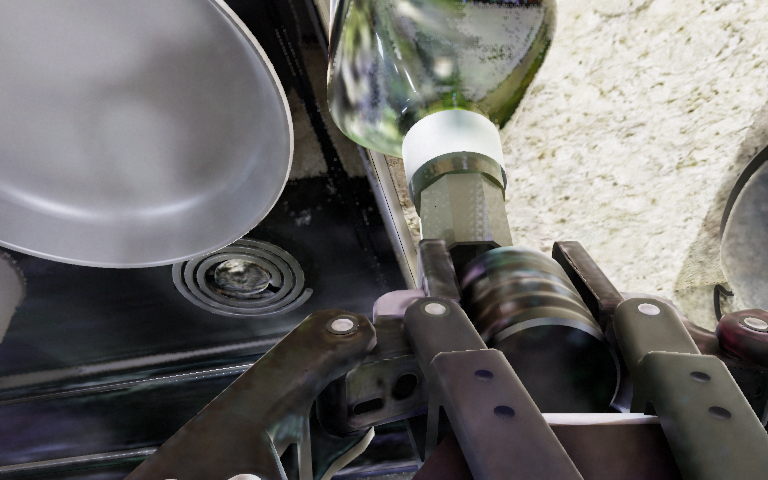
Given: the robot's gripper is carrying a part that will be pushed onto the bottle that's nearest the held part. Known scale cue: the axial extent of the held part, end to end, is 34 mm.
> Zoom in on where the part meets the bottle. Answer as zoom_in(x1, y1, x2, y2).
zoom_in(340, 80, 740, 480)
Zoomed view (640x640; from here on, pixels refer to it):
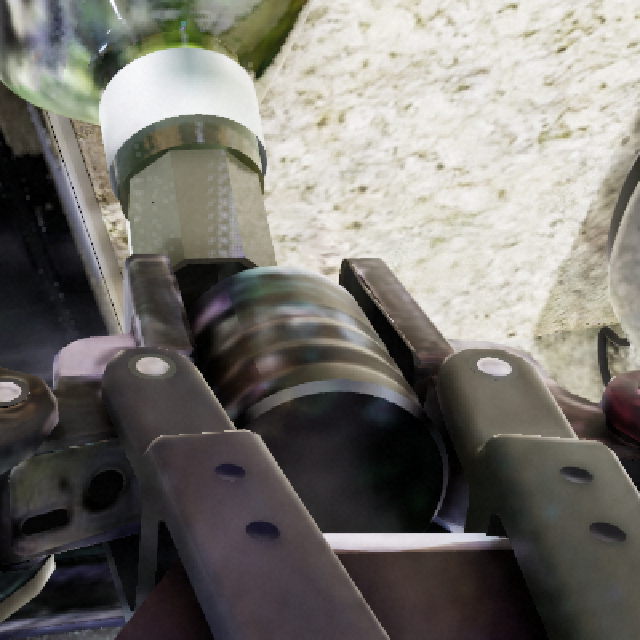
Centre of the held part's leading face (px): (270, 356)
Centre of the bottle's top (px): (207, 301)
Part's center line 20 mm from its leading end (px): (299, 427)
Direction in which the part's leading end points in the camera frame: [-0.02, -0.40, 0.92]
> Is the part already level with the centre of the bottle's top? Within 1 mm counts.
No
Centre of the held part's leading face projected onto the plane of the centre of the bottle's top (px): (252, 263)
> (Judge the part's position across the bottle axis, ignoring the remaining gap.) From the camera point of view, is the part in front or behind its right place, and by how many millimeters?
In front, 8.5 mm
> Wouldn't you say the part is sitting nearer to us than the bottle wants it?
Yes
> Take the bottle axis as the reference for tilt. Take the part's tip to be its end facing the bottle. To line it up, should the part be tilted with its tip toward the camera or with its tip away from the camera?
Tilt it 26° with its tip toward the camera.
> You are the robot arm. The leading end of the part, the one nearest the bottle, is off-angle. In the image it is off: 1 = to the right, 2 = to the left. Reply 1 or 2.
2
